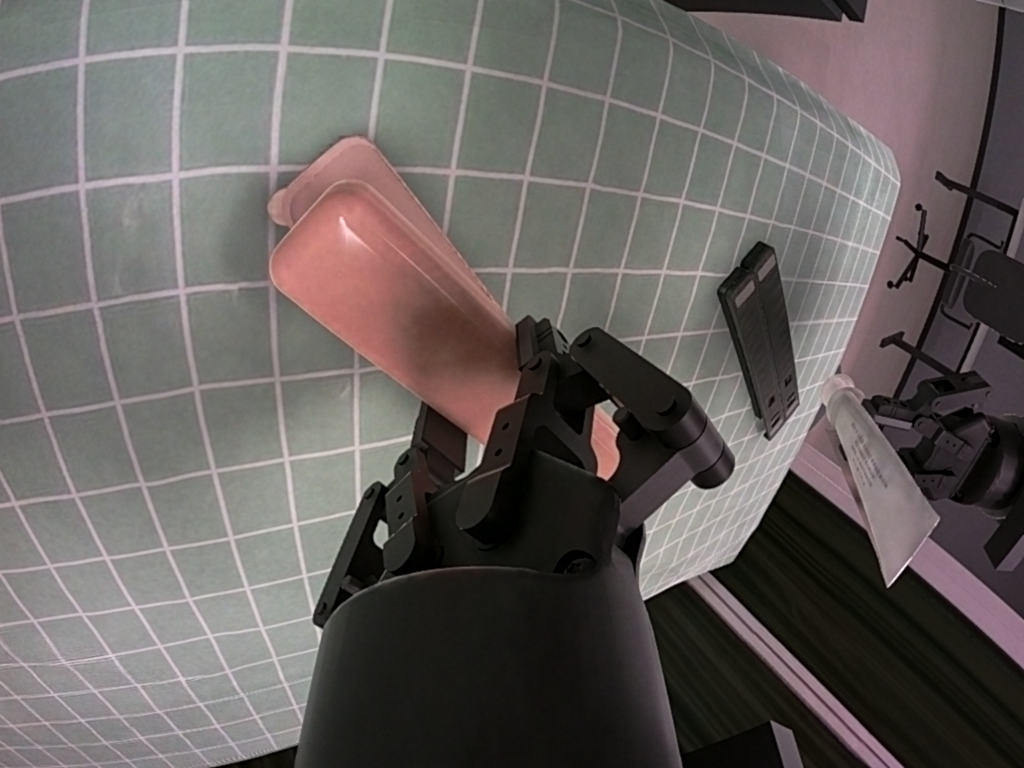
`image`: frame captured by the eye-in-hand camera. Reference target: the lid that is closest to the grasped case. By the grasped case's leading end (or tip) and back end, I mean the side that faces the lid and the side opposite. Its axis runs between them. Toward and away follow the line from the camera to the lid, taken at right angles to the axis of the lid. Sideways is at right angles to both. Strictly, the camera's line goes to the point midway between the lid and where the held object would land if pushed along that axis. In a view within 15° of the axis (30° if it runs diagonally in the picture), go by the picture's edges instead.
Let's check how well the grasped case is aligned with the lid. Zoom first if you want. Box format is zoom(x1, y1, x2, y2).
zoom(60, 0, 670, 610)
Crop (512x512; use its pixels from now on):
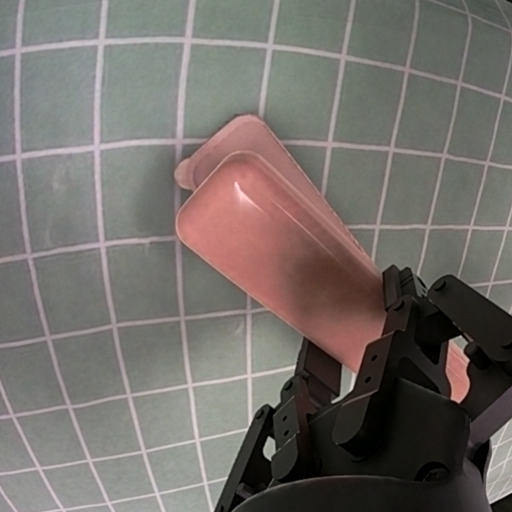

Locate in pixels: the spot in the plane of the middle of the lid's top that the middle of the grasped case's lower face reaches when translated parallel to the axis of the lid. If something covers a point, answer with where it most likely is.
(323, 271)

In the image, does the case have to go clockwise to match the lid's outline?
Yes.

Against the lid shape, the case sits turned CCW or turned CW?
CCW

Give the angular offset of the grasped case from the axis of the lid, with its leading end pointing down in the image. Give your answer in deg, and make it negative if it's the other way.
-21

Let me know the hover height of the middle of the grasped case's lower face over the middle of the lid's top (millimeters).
44.8 mm

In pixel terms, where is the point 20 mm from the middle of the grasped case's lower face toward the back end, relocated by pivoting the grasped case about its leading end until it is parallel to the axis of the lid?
(380, 328)

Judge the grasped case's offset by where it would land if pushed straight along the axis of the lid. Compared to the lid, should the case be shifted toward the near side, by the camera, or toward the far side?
Toward the near side, 2.6 mm.

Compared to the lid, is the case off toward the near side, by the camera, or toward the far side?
Toward the far side, 2.6 mm.

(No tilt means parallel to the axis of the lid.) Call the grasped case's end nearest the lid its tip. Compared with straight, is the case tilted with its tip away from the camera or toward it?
It's tilted with its tip away from the camera.

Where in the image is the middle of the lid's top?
(323, 266)

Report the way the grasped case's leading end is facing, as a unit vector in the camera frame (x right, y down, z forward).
[-0.12, -0.63, 0.77]

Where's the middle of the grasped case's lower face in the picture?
(359, 308)

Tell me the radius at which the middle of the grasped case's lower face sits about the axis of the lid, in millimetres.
3.4 mm
